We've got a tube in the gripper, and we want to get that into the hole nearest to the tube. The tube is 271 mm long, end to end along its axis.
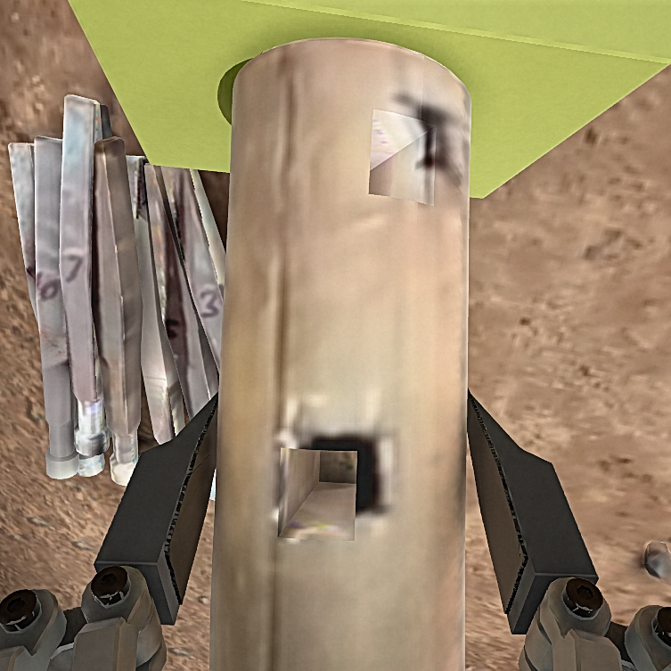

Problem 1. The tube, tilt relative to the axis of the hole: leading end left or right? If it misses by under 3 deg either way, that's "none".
none
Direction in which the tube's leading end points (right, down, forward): [0.03, -1.00, 0.05]
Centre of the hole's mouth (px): (322, 117)
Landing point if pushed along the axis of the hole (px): (348, 93)
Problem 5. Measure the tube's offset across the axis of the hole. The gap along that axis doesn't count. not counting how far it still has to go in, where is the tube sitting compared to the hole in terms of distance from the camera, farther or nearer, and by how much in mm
nearer, 14.6 mm
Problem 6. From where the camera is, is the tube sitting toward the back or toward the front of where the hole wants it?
front
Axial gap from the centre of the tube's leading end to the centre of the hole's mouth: 2.7 mm
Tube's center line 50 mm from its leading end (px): (341, 287)
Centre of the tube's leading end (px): (347, 103)
